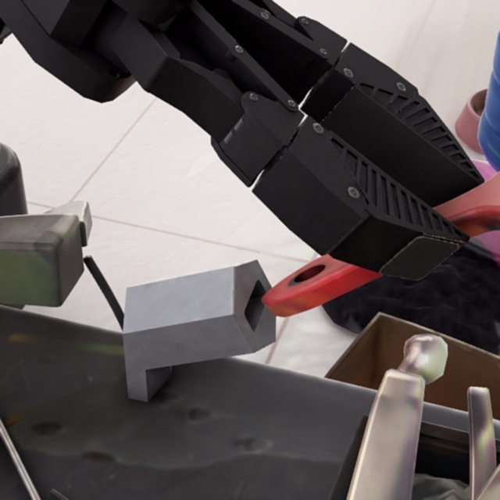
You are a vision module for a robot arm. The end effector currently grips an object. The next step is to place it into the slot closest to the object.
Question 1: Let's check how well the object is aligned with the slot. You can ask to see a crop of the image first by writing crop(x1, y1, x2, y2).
crop(220, 210, 410, 400)
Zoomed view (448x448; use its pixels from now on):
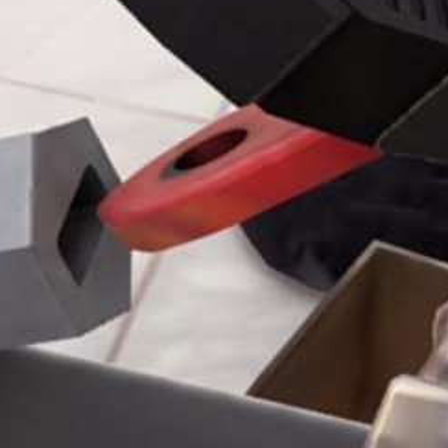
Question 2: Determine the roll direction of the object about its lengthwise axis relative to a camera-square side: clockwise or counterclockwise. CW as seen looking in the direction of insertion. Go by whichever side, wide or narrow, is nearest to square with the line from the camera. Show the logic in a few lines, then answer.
Across its leading end, its midline runs from (93, 207) to (125, 243)
Square to the camera, that would run from (99, 201) to (120, 248)
So it's rolled about 26° counterclockwise
Final answer: counterclockwise
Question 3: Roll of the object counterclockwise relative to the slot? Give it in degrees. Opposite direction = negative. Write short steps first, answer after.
Across its leading end, its midline runs from (93, 207) to (125, 243)
Matched to the slot, that would run from (93, 207) to (126, 242)
So it's rolled about 2° clockwise
Final answer: -2
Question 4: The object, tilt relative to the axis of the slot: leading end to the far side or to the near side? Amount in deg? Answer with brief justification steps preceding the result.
If it were straight, the object would be seen about 64° from end-on
It's seen about 52° from end-on
Its rear end leans 64 - 52 = 12° to the near side, so its leading end points to the far side
Final answer: far side, 12 degrees
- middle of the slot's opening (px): (84, 223)
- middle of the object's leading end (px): (110, 225)
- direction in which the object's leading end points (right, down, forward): [-0.70, 0.37, 0.61]
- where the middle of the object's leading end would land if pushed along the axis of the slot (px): (83, 229)
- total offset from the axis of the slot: 1.7 mm
